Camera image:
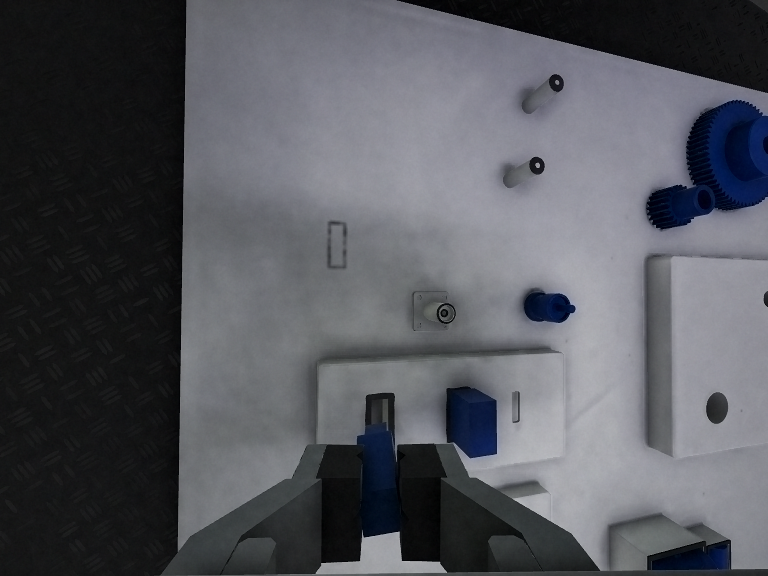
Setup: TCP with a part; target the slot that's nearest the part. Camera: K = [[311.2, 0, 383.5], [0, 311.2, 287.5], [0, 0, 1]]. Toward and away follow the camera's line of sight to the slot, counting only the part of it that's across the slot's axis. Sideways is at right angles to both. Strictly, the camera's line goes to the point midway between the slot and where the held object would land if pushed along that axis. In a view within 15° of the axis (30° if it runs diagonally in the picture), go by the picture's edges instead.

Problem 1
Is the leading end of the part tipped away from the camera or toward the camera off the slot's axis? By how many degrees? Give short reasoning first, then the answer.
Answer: Leading end at (380, 453)
20 mm back along its center line: (380, 495)
If it were straight, that would be at (400, 495)
The difference has a component of 9.9 px toward the camera
At about 3.87 px/mm, that's 9.9 / 3.87 = 2.6 mm
Its tail end leans asin(2.6 / 20) = 7° that way, so its leading end points away from the camera
Answer: Away, 7°

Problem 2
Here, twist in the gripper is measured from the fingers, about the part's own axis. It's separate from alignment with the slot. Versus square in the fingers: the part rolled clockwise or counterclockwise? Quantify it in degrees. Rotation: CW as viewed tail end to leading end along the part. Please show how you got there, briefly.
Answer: Across its leading end, its midline runs from (370, 455) to (391, 451)
Square in the fingers, that would run from (370, 453) to (391, 453)
So it's rolled about 10° counterclockwise
Answer: Counterclockwise, 10°

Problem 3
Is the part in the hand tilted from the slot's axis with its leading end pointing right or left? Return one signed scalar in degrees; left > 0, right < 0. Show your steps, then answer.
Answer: Leading end at (380, 453)
20 mm back along its center line: (380, 495)
If it were straight, that would be at (400, 495)
The difference has a component of 18.5 px left
At about 4.35 px/mm, that's 18.5 / 4.35 = 4.3 mm
Its tail end leans asin(4.3 / 20) = 12° that way, so its leading end points right
Answer: -12

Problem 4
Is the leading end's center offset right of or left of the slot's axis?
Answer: Left

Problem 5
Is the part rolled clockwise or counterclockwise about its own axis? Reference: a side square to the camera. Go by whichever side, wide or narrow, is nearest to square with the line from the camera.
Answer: Counterclockwise

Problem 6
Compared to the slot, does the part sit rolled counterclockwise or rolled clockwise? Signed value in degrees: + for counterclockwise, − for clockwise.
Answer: 10

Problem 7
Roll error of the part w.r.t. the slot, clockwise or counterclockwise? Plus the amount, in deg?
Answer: Counterclockwise, 10°

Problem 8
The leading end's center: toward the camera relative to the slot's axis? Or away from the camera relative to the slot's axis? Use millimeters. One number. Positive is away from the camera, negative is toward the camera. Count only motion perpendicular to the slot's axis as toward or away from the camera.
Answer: -7.1

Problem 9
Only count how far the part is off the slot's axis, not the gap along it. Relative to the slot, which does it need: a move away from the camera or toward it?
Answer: away

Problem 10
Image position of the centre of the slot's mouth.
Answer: (380, 423)

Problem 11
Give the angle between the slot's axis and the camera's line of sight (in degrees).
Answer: 26°

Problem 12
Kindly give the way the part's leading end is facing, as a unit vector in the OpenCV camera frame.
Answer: [0.00, 0.03, 1.00]

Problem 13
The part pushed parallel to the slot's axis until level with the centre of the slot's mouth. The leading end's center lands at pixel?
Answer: (362, 414)
